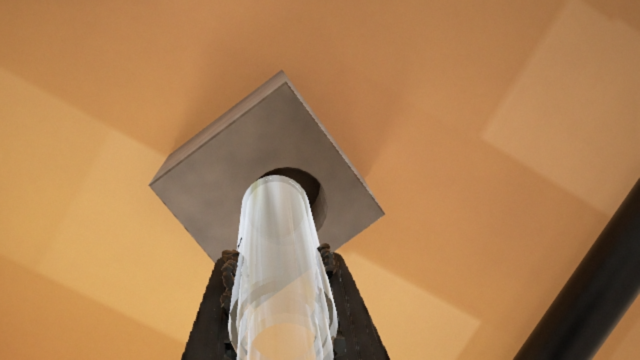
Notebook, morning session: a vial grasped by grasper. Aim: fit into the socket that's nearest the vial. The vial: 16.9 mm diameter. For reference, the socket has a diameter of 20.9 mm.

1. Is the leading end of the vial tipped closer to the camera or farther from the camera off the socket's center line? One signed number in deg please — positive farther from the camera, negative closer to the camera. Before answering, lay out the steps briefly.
If it were straight, the vial would be seen about 16° from end-on
It's seen about 16° from end-on
Its tail end leans 16 - 16 = 0°
Final answer: 0
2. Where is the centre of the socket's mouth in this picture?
(287, 207)
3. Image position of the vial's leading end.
(275, 206)
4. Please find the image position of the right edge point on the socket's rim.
(327, 203)
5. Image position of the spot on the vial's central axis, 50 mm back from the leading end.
(280, 281)
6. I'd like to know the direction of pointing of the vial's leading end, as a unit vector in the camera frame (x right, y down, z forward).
[-0.08, -0.23, 0.97]
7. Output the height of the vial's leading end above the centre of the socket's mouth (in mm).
0.2 mm
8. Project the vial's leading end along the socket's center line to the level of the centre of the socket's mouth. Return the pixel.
(275, 206)
